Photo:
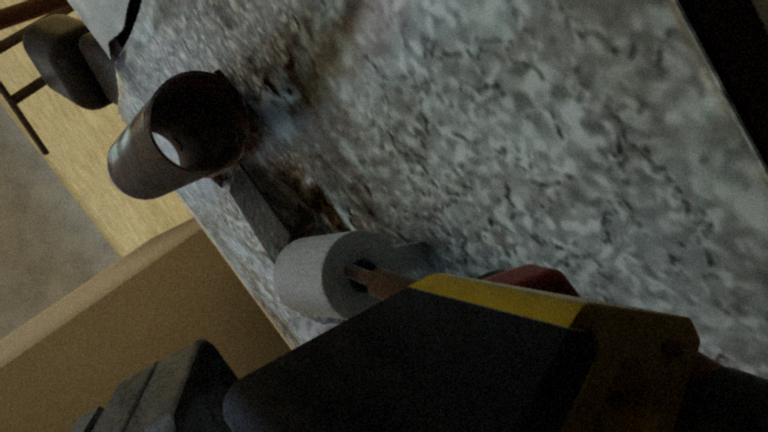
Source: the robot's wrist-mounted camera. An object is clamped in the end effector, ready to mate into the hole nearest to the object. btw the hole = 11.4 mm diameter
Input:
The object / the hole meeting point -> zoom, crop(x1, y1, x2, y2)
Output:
crop(290, 210, 400, 320)
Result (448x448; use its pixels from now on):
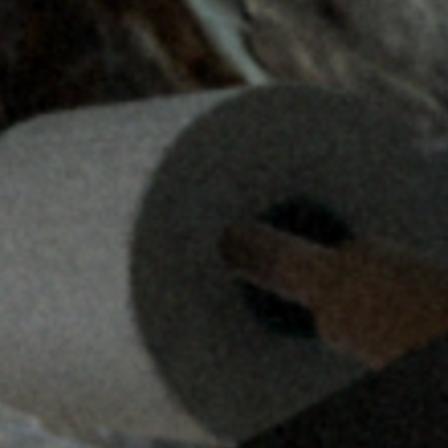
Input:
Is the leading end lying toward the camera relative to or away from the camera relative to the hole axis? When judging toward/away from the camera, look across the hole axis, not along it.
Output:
Toward
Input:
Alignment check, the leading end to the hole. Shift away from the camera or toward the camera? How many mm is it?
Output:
Away, 8.8 mm
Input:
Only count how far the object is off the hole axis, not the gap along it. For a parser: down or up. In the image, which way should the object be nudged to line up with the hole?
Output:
down
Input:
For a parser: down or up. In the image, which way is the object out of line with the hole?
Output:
up
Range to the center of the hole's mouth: 23.4 cm
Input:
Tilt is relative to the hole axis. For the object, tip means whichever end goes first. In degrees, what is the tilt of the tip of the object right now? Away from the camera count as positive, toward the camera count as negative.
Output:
+2.9°
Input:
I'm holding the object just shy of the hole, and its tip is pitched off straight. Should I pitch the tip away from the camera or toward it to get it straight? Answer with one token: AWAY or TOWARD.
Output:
TOWARD
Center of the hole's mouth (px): [300, 267]
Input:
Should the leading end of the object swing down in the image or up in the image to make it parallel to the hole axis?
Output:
Down
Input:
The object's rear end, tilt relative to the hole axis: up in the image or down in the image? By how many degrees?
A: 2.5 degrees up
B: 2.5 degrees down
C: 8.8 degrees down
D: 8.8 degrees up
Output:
C
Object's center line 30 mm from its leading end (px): [356, 292]
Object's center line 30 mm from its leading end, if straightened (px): [375, 234]
